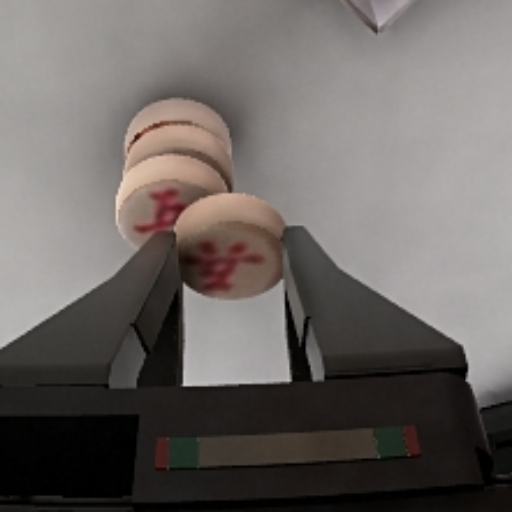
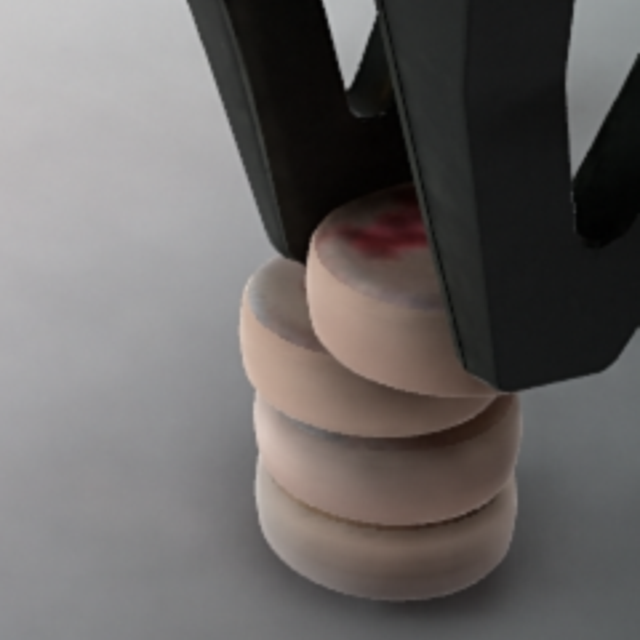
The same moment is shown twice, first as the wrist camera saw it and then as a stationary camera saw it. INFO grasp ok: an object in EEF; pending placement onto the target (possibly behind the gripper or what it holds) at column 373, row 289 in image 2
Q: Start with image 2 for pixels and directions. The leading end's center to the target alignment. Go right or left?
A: left
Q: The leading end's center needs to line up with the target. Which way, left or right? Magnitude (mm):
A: 8 mm left
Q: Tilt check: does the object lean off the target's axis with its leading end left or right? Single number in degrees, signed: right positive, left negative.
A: 1
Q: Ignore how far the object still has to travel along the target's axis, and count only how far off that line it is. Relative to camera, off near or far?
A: Near
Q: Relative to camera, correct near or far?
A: Far
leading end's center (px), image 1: (230, 232)
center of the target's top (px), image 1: (172, 223)
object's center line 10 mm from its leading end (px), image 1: (231, 264)
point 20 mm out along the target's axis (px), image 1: (168, 288)
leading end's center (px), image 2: (452, 329)
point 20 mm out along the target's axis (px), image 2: (374, 112)
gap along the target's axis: 3 mm
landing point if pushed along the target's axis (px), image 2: (451, 352)
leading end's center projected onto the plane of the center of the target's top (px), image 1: (230, 224)
